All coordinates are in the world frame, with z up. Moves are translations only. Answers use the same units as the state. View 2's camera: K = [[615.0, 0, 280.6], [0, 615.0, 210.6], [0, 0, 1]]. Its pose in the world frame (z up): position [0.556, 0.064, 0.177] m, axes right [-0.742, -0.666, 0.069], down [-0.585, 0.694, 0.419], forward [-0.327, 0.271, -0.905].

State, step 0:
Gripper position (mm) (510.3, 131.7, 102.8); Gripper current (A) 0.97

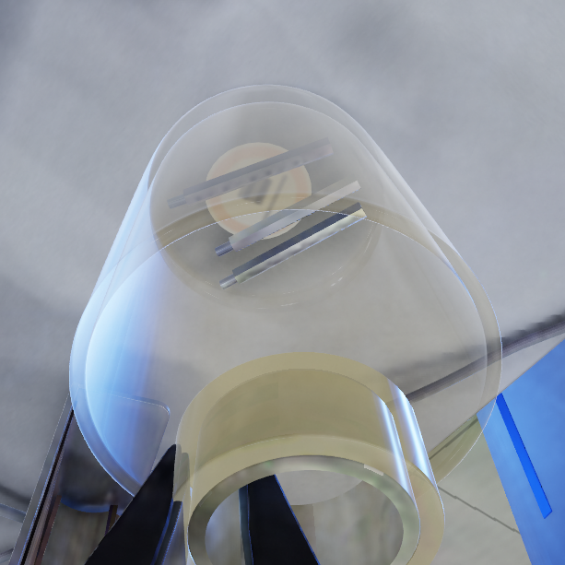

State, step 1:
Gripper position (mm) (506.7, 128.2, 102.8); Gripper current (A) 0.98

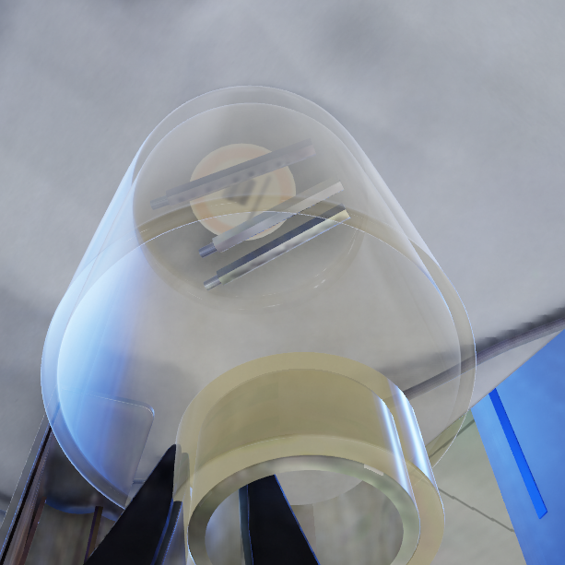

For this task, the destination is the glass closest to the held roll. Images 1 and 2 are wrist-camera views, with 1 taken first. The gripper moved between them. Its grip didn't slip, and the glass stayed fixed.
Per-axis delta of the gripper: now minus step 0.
(-3.6, -3.5, 0.0)
